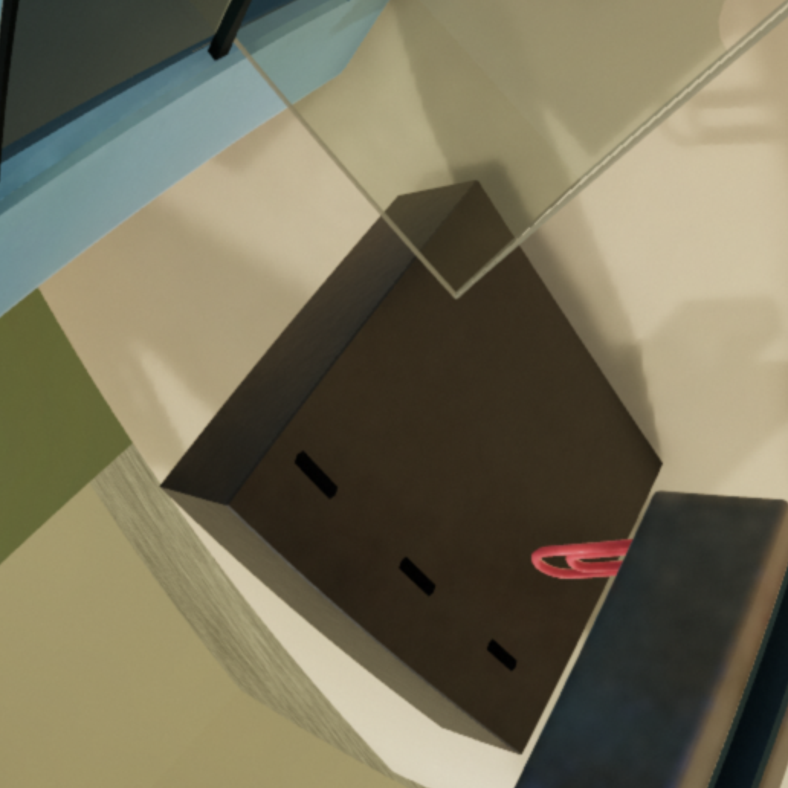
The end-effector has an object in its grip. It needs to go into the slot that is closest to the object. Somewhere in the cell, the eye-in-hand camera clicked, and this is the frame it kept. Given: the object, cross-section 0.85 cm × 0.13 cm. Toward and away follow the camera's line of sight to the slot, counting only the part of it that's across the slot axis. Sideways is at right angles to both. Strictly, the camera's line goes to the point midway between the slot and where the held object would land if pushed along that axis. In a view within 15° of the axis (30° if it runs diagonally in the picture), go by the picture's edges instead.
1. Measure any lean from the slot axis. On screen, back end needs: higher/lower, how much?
Lower, 11.2°

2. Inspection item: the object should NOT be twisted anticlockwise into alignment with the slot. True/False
True

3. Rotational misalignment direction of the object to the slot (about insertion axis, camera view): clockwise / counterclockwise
counterclockwise

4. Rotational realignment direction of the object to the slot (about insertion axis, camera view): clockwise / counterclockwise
clockwise

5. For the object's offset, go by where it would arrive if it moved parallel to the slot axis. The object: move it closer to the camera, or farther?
Closer

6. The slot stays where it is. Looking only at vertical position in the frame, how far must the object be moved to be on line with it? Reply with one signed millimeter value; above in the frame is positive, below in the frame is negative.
-6 mm

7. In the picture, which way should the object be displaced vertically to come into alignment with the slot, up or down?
Down

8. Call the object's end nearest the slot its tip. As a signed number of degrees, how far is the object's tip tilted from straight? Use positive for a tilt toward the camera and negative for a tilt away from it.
+5.0°
